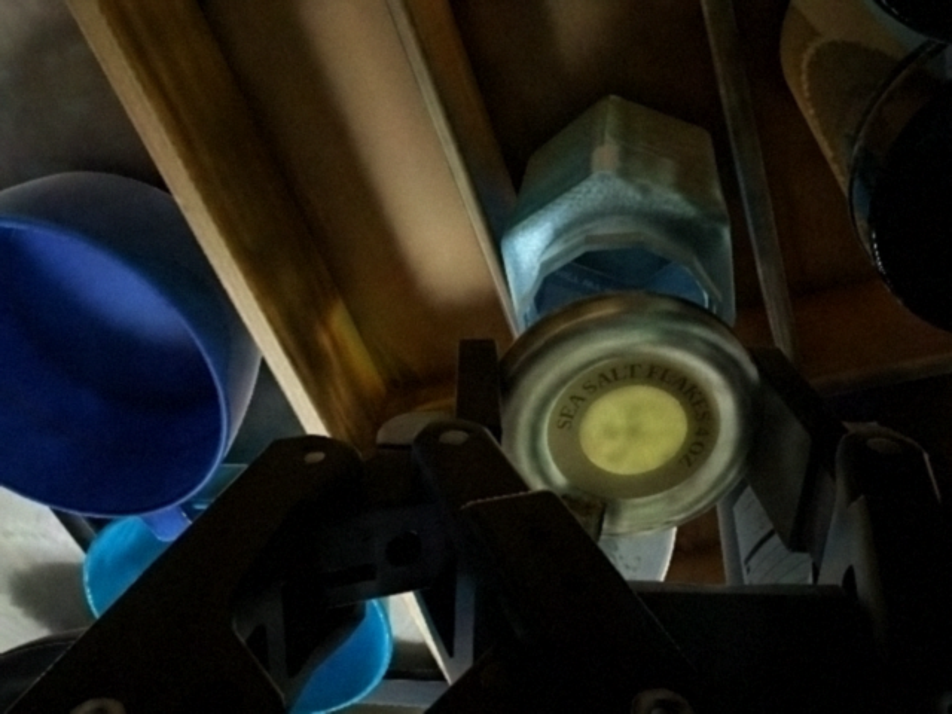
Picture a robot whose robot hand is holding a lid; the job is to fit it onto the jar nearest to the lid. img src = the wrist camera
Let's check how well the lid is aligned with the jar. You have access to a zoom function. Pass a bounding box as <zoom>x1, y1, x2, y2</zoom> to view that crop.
<zoom>400, 180, 790, 570</zoom>
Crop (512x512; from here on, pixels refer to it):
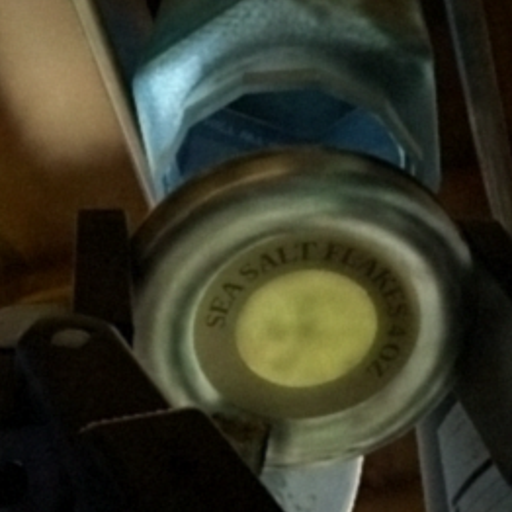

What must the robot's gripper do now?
Swing the lid's rear end 10 degrees left and 3 degrees away from the camera, pivoting on its leading end. Then push it straight on.

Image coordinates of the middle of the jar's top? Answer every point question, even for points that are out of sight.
[287, 201]

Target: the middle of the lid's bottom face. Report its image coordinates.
[289, 306]

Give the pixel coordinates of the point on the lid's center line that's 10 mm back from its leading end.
[301, 348]

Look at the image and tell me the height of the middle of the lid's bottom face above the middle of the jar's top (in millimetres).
27.4 mm

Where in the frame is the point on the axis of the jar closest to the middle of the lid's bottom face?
[286, 305]

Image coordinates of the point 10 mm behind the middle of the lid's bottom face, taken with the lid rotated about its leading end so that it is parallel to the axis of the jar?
[289, 351]

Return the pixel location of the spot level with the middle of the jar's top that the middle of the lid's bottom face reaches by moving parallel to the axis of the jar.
[290, 202]
